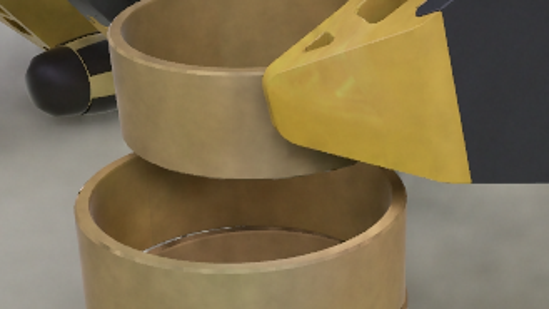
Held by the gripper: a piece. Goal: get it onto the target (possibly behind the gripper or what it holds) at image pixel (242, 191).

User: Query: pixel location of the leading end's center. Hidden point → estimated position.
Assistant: (272,116)

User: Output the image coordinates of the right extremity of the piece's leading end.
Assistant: (421,105)

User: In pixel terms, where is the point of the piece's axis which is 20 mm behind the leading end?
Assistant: (266,32)

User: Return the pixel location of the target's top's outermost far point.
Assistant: (241,129)

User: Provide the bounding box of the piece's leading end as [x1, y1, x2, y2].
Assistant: [121, 63, 422, 181]

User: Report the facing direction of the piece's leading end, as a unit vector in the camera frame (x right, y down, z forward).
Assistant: [0.03, 0.88, 0.48]

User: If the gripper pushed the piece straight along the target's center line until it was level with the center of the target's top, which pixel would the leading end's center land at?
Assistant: (273,134)

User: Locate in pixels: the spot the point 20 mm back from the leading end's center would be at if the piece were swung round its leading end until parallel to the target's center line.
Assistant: (270,31)

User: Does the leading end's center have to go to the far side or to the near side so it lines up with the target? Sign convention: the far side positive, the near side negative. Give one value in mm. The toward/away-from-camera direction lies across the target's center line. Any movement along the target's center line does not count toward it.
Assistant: -31

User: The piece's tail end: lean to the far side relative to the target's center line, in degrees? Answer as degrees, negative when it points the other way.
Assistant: -1

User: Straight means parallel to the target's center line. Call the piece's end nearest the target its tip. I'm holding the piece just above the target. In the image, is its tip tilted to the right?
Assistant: Yes

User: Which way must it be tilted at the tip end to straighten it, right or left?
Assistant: left
